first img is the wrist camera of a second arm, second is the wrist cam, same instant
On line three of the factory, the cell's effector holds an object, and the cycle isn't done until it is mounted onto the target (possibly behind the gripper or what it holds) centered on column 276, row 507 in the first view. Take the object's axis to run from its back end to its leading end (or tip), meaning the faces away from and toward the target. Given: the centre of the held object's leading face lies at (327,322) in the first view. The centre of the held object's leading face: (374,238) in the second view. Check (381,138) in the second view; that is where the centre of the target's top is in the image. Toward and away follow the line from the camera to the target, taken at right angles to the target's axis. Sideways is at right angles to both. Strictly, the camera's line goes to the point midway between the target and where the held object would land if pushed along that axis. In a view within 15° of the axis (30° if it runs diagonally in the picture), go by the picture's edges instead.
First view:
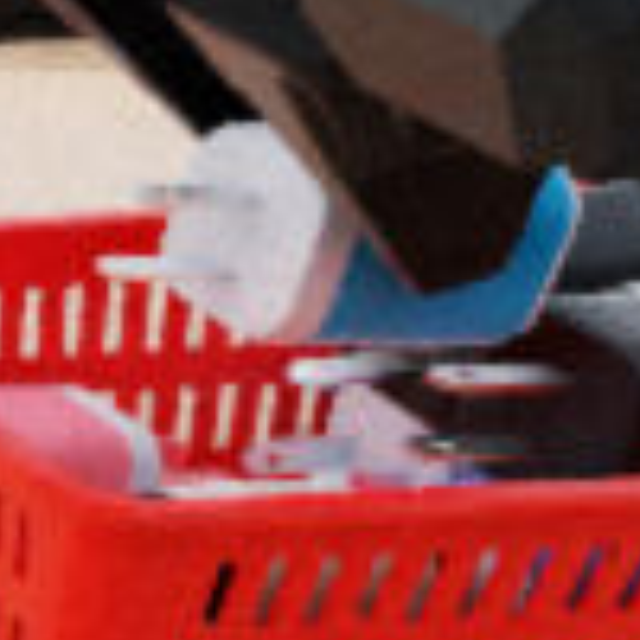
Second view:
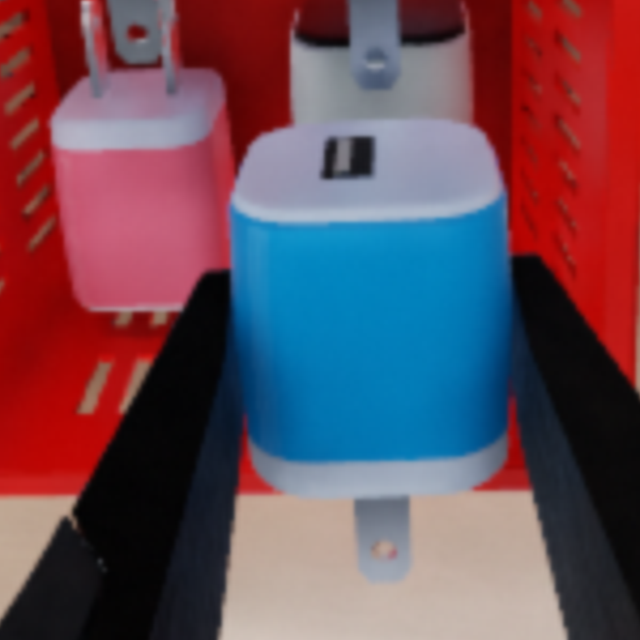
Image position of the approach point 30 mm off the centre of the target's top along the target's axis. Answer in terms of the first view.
(320,342)
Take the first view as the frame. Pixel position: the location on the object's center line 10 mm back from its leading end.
(347,265)
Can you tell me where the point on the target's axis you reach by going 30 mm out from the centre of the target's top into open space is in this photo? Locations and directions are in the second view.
(377,228)
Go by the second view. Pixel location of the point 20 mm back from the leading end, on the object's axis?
(373,314)
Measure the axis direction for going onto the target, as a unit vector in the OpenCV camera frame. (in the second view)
[0.04, -0.35, 0.94]
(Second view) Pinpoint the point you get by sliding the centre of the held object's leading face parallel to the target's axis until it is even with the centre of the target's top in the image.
(379,136)
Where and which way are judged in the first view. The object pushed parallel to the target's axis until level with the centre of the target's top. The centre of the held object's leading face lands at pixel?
(277,506)
